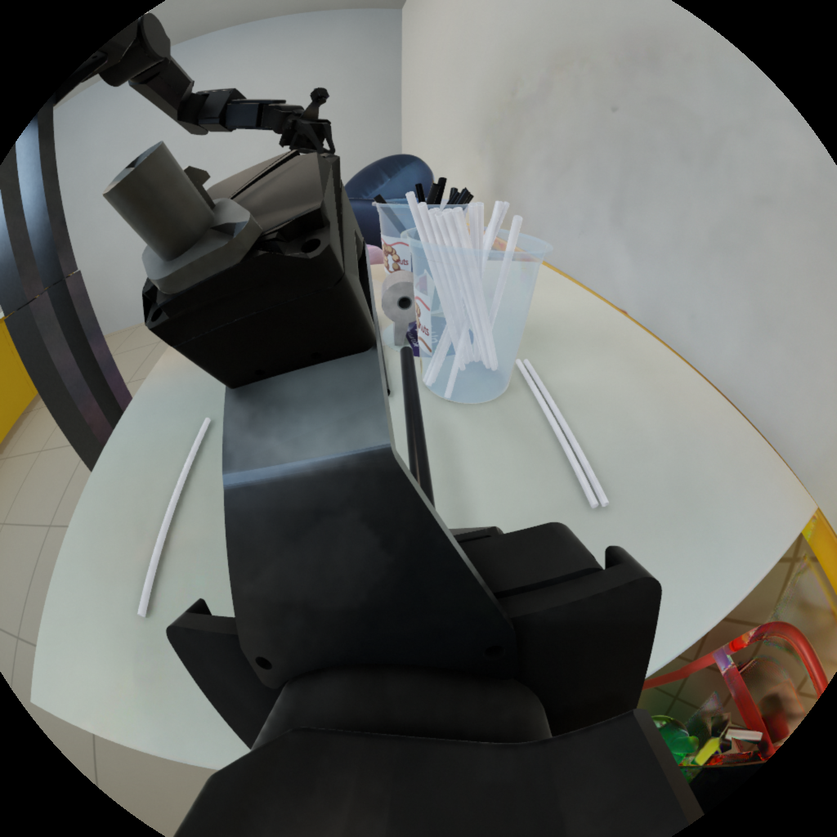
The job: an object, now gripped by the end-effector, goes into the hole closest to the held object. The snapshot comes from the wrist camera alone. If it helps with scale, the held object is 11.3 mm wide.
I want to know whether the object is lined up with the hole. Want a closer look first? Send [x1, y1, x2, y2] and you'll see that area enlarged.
[340, 280, 450, 390]
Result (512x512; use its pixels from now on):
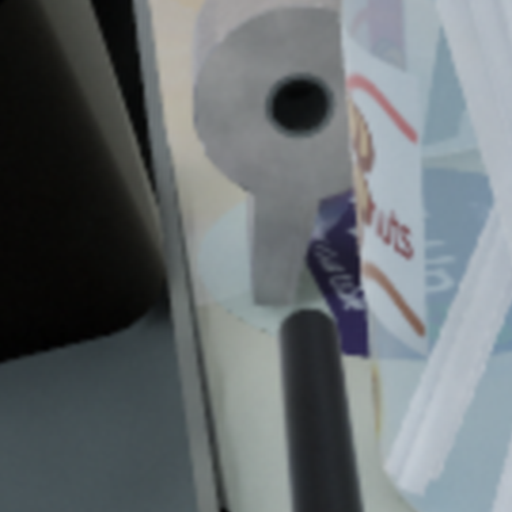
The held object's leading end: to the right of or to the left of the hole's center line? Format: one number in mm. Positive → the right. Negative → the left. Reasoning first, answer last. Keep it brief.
Leading end at [308, 336], hole at [300, 106]
Gap along the axis ≈ 112.8 mm
Pushed straight in, it lands at [276, 110]
Its miss has a component of 24.0 px to the left
Scale that way ≈ 4.09 px/mm
Offset = 24.0 / 4.09 = 5.9 mm
So: -5.9
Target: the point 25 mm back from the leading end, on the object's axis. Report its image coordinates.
[316, 408]
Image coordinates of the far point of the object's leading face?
[312, 362]
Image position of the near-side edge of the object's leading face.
[303, 309]
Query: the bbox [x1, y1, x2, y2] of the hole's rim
[271, 79, 328, 132]
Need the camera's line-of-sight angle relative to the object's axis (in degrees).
30
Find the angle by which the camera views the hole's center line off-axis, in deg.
22
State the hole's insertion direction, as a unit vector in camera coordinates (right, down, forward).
[-0.10, -0.65, 0.75]
